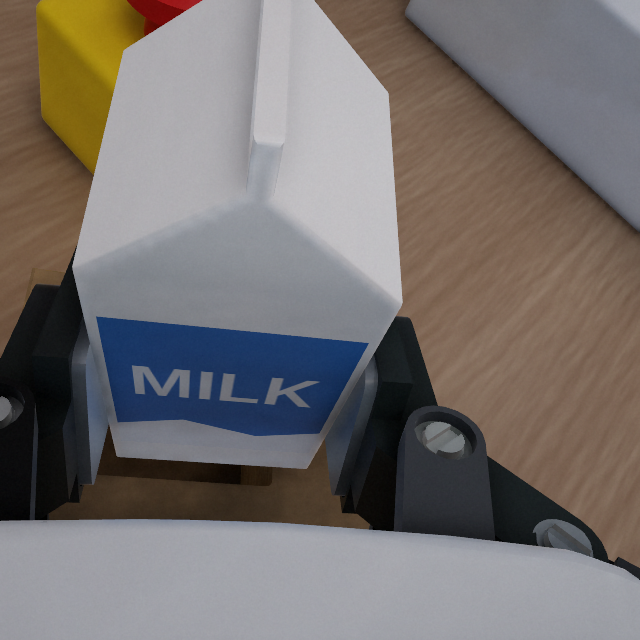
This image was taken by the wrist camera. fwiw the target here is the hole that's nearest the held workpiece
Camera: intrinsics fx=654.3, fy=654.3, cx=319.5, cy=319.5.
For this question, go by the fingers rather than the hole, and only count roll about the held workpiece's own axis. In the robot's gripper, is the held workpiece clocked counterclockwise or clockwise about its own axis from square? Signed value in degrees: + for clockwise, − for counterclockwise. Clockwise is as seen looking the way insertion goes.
0.8
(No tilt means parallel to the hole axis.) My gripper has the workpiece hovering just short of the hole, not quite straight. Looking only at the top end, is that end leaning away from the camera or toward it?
Toward the camera.
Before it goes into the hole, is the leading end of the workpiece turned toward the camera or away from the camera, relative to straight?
away
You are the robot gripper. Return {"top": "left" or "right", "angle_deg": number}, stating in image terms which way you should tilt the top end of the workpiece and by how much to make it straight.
{"top": "right", "angle_deg": 6.5}
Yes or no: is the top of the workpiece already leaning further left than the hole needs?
yes
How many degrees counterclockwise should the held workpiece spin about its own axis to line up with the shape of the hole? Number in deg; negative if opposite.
1.5
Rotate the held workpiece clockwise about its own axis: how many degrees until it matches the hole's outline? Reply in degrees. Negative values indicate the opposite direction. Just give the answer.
-1.5
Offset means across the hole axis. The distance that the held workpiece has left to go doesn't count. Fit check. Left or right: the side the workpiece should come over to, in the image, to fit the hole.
Left
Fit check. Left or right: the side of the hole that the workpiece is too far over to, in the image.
Right
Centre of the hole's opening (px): [188, 394]
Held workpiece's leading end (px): [221, 377]
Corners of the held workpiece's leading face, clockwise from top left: [143, 293], [310, 310], [307, 470], [115, 458]
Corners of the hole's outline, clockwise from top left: [110, 308], [274, 330], [272, 486], [83, 473]
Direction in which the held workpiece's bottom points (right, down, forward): [-0.19, 0.49, 0.85]
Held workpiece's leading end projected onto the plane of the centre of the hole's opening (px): [212, 398]
